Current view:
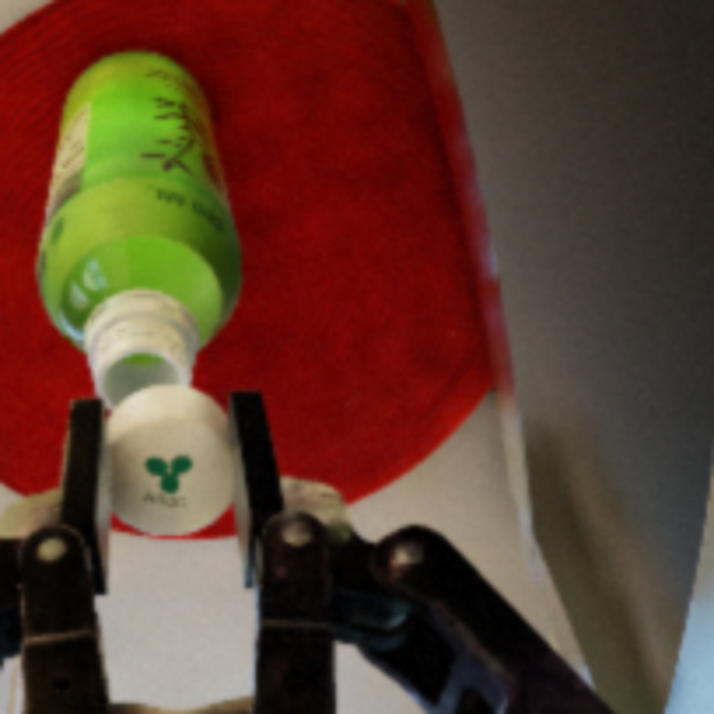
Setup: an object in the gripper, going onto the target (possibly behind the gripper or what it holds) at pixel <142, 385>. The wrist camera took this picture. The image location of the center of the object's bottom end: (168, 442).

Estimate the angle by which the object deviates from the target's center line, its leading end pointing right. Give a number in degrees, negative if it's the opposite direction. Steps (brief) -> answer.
Leading end at (168, 442)
10 mm back along its center line: (169, 463)
If it were straight, that would be at (169, 473)
The difference has a component of 0.4 px left
At about 4.57 px/mm, that's 0.4 / 4.57 = 0.1 mm
Its rear end leans asin(0.1 / 10) = 1° that way, so its leading end points right
So: 1
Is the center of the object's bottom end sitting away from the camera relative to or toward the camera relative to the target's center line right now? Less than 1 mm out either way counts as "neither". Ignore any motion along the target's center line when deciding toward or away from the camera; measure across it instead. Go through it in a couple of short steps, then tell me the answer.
Leading end at (168, 442), target at (142, 385)
Gap along the axis ≈ 30.9 mm
Pushed straight on, it lands at (163, 361)
Its miss has a component of 22.9 px toward the camera
Scale that way ≈ 3.03 px/mm
Offset = 22.9 / 3.03 = 7.6 mm
So: toward
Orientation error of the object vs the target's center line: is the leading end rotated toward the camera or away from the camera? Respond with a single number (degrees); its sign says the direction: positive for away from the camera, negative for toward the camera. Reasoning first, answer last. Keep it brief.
If it were straight, the object would be seen about 43° from end-on
It's seen about 27° from end-on
Its rear end leans 43 - 27 = 16° toward the camera, so its leading end points away from the camera
So: 16
